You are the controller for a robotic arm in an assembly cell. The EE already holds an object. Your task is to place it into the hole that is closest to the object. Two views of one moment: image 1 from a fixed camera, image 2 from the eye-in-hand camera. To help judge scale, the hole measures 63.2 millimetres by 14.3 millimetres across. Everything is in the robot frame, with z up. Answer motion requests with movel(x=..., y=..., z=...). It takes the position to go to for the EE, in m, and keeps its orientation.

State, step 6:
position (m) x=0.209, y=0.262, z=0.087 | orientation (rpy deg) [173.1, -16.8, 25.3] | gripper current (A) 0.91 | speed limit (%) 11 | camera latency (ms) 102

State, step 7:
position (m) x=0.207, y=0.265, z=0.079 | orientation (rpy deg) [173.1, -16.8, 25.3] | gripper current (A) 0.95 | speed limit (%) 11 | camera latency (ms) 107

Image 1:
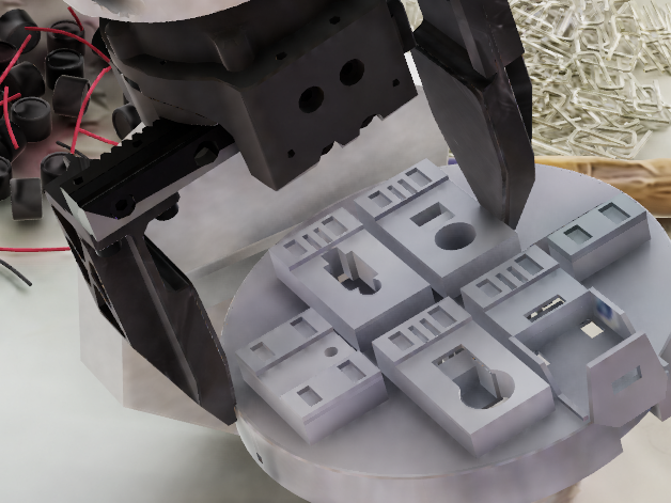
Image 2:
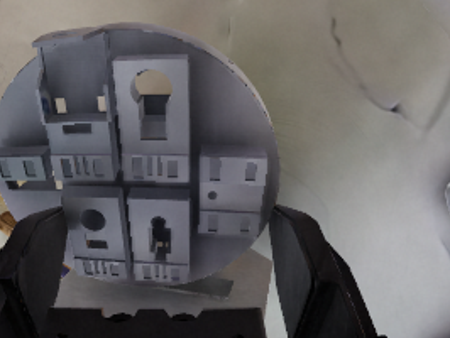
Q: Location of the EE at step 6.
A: x=0.209, y=0.262, z=0.087
